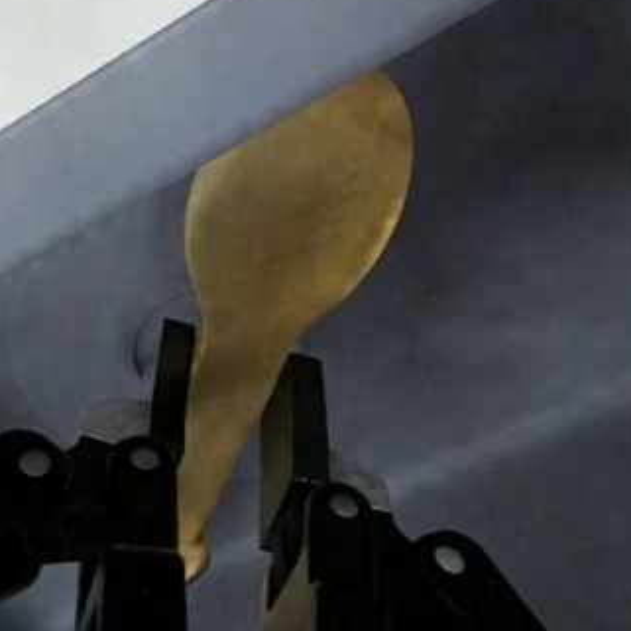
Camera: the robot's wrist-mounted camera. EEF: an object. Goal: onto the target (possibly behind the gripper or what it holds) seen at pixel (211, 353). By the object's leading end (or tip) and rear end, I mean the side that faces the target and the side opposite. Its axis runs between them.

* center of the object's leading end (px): (213,378)
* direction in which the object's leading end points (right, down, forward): [-0.16, -0.70, 0.70]
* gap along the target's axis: 0.85 cm
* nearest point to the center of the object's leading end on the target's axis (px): (215,377)
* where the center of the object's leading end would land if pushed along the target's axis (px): (210,354)
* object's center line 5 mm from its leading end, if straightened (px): (215,393)
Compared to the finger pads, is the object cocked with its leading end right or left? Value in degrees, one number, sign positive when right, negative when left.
-16
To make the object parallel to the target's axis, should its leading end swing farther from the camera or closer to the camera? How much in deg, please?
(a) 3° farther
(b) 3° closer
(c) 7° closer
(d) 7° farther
d
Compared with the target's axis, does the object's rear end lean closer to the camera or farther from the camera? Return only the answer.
farther
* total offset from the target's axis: 0.05 cm
